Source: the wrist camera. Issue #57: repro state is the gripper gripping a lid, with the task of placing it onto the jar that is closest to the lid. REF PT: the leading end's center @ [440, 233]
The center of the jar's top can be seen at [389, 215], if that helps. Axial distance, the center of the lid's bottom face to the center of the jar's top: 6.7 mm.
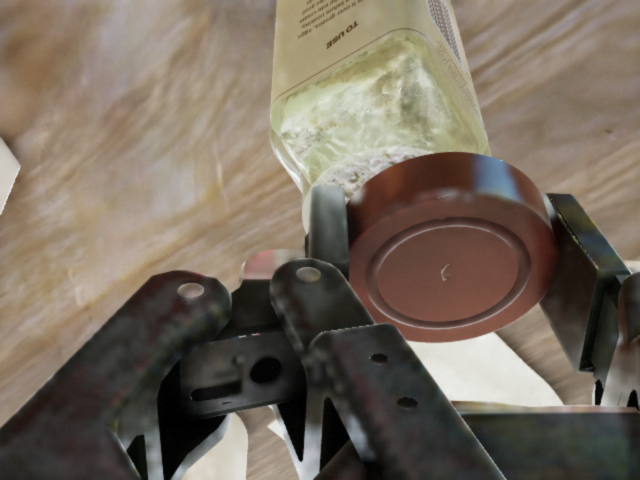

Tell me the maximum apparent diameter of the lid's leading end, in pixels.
212 px
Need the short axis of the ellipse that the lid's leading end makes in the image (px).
148 px
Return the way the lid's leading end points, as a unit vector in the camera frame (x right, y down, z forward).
[-0.01, -0.71, 0.70]
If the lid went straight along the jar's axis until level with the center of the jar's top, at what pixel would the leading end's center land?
[436, 212]
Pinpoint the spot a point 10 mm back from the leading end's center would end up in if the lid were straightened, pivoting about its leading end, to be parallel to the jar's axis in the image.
[445, 268]
